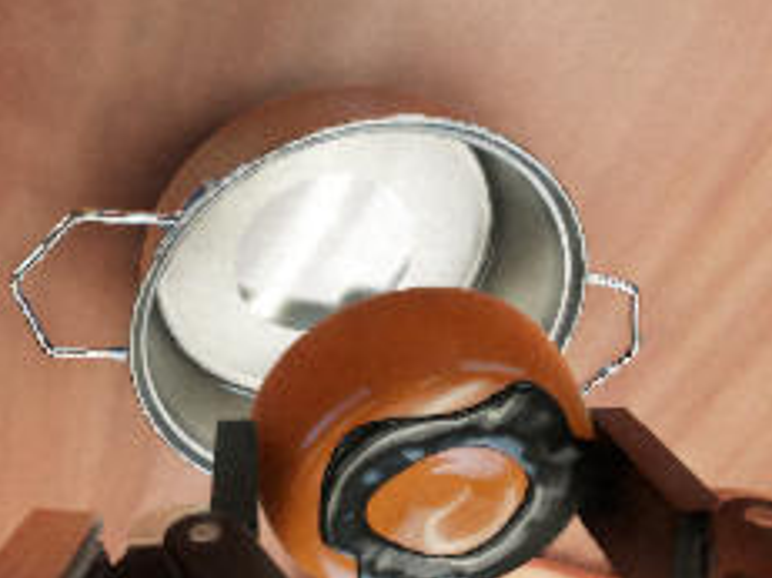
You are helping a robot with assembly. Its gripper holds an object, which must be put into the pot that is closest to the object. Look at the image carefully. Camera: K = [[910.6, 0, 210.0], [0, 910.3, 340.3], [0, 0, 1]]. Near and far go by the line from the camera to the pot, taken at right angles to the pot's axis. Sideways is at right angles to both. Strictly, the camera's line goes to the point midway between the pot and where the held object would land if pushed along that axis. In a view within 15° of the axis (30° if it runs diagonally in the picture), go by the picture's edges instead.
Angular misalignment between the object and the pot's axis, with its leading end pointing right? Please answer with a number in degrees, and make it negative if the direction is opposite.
0
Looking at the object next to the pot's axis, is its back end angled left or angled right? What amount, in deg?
0°
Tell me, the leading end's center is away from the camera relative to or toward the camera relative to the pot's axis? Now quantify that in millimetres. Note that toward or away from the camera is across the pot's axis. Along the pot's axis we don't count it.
Toward, 0.2 mm
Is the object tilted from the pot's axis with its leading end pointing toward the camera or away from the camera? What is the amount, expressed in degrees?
Away, 1°
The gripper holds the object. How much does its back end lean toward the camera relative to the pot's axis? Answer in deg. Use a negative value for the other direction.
1
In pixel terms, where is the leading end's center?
(395, 406)
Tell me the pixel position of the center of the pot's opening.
(361, 336)
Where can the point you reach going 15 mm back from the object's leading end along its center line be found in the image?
(421, 460)
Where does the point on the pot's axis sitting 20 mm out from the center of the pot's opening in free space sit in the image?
(389, 398)
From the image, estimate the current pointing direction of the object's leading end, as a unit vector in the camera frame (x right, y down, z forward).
[-0.15, -0.60, 0.79]
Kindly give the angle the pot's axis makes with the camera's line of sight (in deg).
41°
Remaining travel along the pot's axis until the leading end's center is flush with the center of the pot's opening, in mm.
22.6 mm
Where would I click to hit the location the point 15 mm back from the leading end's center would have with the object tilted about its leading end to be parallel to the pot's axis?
(421, 461)
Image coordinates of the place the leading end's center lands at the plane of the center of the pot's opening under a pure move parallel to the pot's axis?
(362, 335)
